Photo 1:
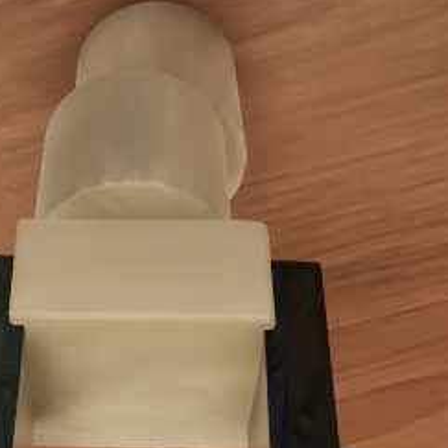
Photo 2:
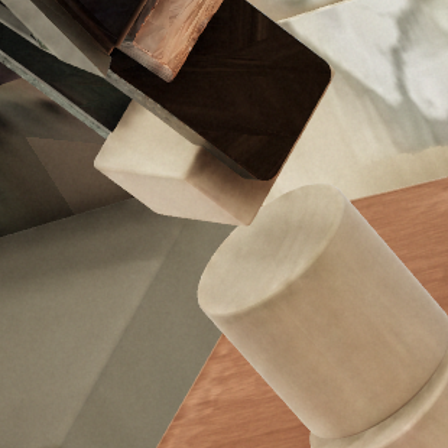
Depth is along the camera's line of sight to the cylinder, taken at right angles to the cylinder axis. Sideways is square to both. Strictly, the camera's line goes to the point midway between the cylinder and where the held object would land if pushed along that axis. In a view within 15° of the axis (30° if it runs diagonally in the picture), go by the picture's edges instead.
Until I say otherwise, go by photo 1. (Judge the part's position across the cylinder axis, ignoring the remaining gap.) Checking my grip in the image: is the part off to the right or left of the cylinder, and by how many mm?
Right, 1.8 mm

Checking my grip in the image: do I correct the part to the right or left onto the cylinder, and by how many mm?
Left, 1.8 mm

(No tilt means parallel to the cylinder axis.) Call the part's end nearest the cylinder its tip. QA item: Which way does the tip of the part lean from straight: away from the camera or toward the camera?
The tip leans 12° toward the camera.

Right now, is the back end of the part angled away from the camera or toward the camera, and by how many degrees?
Away from the camera, 12 degrees

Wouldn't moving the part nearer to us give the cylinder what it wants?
No

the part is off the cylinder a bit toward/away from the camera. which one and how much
toward, 8.1 mm
